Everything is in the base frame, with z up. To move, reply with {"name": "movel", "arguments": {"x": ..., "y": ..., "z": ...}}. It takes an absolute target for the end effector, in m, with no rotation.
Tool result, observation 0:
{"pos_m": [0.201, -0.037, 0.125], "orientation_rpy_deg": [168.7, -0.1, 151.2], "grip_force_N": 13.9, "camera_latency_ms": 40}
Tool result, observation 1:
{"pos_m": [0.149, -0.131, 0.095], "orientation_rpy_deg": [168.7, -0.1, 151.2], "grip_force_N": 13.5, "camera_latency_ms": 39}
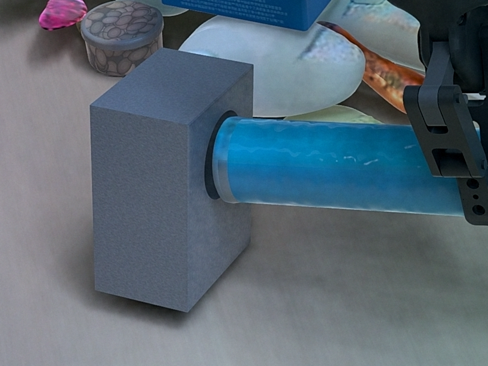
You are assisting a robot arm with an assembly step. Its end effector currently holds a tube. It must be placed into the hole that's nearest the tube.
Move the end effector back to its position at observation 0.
{"name": "movel", "arguments": {"x": 0.201, "y": -0.037, "z": 0.125}}

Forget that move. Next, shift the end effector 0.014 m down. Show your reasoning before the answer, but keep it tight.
Now at [0.149, -0.131, 0.095]
Move by [0.000, 0.000, -0.014]
x: 0.149 + 0.000 = 0.149
y: -0.131 + 0.000 = -0.131
z: 0.095 - 0.014 = 0.081
So: {"name": "movel", "arguments": {"x": 0.149, "y": -0.131, "z": 0.081}}
